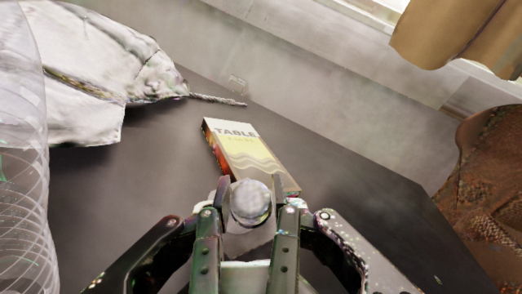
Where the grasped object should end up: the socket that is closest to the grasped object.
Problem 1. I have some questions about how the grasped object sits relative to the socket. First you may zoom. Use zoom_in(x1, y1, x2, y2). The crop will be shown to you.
zoom_in(190, 170, 310, 290)
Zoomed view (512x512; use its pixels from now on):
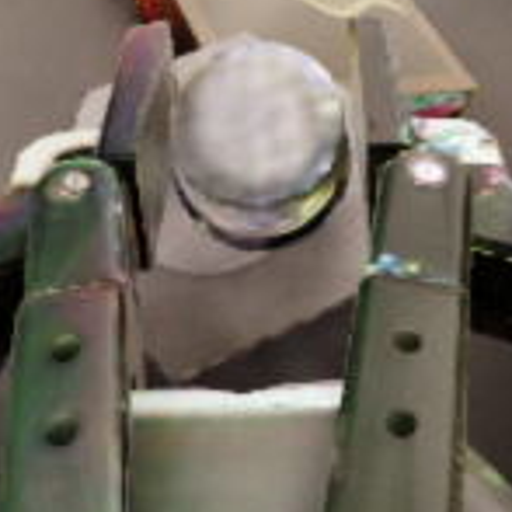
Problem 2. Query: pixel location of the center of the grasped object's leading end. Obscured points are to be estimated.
(262,161)
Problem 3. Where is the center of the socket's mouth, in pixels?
(214,181)
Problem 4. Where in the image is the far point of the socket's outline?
(198,105)
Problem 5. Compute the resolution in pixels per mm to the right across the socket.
5.4
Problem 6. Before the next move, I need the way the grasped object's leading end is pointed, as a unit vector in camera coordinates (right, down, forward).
[0.03, 0.61, 0.79]
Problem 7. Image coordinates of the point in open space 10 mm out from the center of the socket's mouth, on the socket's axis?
(207,154)
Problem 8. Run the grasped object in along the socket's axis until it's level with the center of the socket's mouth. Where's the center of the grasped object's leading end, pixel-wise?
(266,186)
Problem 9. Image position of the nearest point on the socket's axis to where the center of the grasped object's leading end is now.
(207,157)
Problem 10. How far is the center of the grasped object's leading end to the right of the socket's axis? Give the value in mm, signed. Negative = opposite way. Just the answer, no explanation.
9
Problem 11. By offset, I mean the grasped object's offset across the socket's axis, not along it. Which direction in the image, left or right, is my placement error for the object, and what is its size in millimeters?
Right, 9 mm
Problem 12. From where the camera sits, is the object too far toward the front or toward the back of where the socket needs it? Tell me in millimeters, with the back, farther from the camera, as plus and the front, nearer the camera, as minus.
-4 mm
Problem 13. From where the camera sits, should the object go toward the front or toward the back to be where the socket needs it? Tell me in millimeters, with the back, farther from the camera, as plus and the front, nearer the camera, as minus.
+4 mm
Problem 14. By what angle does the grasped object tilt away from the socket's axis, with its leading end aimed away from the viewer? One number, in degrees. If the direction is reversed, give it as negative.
8
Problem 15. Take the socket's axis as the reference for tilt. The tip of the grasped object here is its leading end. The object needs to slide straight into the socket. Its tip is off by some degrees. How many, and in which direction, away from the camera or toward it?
8 degrees, away from the camera.
